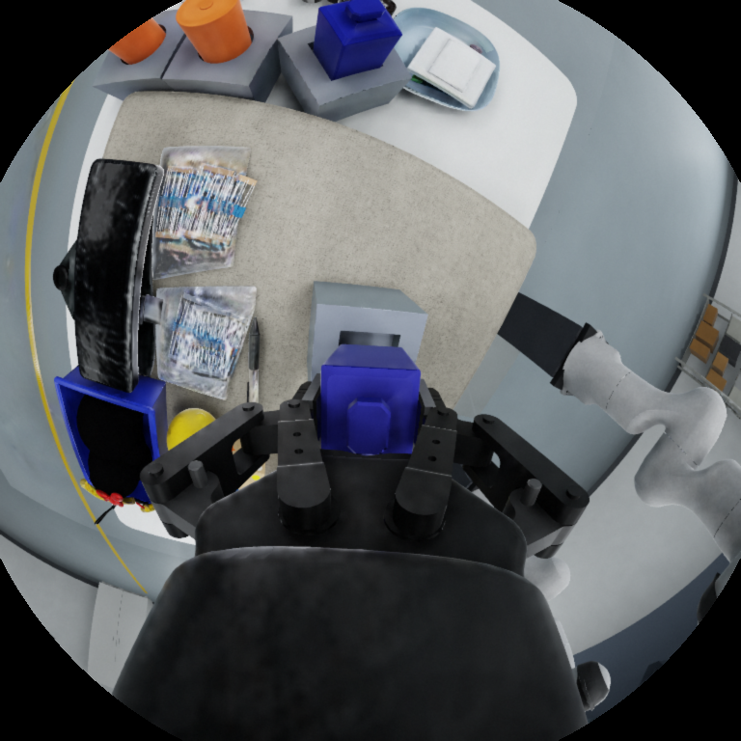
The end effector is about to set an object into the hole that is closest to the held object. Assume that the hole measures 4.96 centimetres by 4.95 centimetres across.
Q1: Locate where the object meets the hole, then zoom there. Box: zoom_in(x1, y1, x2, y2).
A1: zoom_in(260, 250, 520, 510)
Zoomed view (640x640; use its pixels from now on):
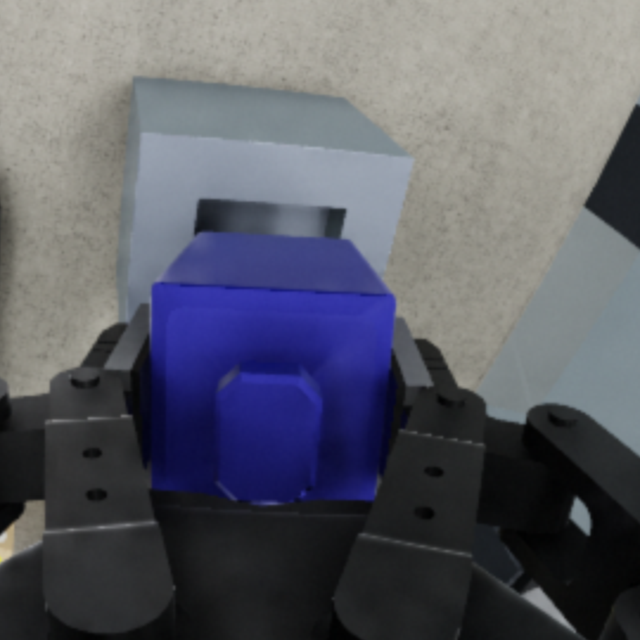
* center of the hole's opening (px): (262, 270)
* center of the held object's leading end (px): (270, 310)
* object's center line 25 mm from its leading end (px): (270, 332)
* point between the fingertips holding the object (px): (270, 358)
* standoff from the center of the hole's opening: 31 mm
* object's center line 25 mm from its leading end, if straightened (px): (291, 360)
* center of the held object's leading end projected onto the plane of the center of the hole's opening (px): (250, 261)
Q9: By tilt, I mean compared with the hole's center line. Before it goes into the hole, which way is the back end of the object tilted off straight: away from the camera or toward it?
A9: The back end is tilted 23° toward the camera.
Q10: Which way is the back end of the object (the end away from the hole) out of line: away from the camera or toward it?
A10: Toward it
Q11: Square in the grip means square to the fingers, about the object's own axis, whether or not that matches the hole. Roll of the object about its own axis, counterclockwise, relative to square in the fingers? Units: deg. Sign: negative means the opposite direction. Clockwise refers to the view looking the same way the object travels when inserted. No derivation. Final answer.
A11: 0
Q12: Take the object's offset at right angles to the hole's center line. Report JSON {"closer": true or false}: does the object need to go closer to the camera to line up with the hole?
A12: {"closer": false}
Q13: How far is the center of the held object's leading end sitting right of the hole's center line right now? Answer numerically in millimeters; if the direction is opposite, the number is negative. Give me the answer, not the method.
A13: -2
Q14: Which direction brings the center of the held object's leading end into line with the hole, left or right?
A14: right
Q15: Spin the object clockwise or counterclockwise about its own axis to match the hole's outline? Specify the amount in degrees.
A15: 4° clockwise
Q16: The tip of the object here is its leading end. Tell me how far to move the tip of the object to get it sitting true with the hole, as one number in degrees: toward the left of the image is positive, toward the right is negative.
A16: 5°
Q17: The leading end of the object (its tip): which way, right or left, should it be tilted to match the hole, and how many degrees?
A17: Left, 5°
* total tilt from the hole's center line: 23°
